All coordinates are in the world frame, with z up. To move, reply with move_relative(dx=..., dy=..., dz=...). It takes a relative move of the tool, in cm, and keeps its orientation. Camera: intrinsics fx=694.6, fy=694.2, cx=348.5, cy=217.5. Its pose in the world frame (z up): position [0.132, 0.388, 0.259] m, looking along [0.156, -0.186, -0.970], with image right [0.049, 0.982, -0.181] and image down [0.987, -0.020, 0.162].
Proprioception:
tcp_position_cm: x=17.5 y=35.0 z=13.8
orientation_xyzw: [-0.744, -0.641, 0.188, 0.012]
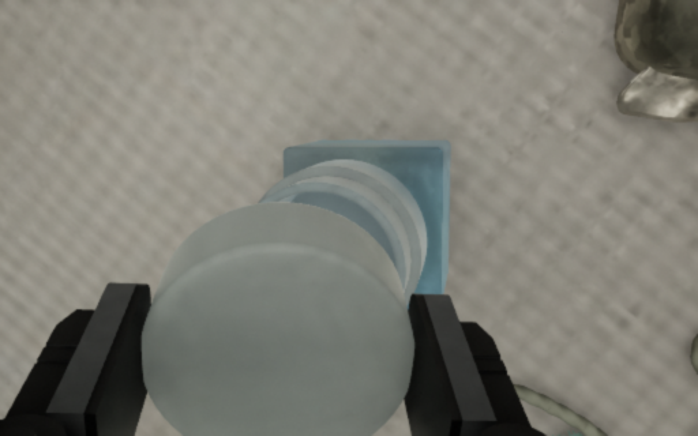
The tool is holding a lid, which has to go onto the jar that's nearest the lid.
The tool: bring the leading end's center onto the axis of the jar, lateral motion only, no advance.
move_relative(dx=0.0, dy=-0.1, dz=0.0)

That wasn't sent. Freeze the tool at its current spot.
move_relative(dx=0.0, dy=0.0, dz=0.0)
